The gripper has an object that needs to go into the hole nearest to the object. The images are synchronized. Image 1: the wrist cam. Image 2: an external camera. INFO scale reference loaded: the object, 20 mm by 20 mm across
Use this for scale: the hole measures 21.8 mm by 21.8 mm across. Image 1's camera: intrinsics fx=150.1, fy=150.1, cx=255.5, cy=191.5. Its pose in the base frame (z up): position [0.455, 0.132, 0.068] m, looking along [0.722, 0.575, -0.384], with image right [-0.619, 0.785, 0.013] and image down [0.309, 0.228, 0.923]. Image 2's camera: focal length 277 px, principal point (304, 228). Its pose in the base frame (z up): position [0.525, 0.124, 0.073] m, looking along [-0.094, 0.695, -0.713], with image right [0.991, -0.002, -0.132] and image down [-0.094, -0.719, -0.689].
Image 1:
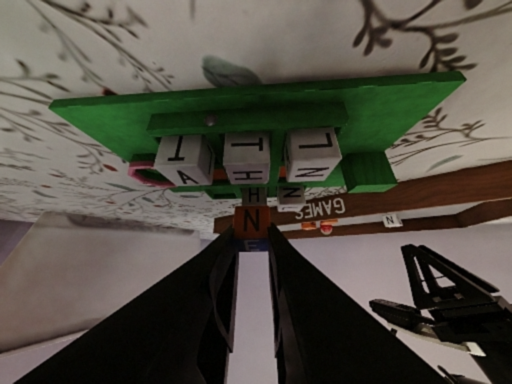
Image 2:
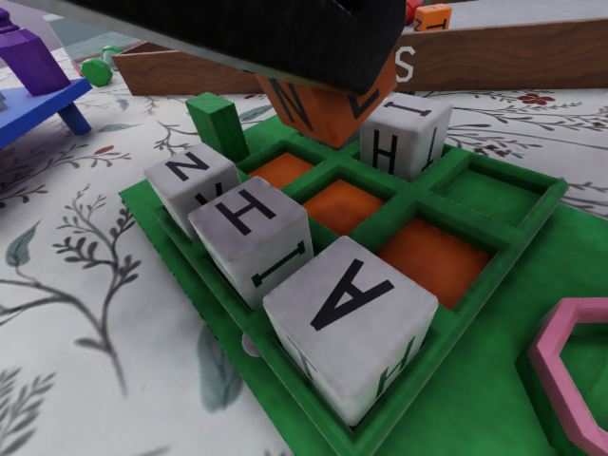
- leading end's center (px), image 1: (252, 214)
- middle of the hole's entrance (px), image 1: (252, 177)
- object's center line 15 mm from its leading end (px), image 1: (252, 236)
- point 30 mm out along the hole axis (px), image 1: (252, 220)
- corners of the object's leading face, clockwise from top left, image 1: (234, 205), (269, 204), (268, 222), (238, 222)
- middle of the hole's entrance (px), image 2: (340, 195)
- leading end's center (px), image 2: (336, 107)
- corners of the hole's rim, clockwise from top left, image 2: (285, 199), (338, 164), (398, 192), (342, 237)
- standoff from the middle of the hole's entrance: 26.3 mm
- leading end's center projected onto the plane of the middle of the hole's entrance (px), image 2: (341, 195)
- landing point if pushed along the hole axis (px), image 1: (252, 177)

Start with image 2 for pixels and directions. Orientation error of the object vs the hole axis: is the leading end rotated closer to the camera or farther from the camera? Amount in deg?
13° farther

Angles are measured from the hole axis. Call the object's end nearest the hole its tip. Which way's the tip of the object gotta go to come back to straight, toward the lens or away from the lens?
Toward

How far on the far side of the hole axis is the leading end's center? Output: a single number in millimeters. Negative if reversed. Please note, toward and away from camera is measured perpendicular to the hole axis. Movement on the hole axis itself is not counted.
0.1

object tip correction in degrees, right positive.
-14

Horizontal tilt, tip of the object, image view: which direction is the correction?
Left

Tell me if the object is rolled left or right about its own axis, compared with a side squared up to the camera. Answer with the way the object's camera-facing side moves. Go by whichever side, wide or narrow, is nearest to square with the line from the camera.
right

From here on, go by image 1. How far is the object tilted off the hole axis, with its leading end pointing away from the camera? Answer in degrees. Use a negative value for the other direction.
19

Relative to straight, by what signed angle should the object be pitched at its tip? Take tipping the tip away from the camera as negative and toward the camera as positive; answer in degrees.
+19°
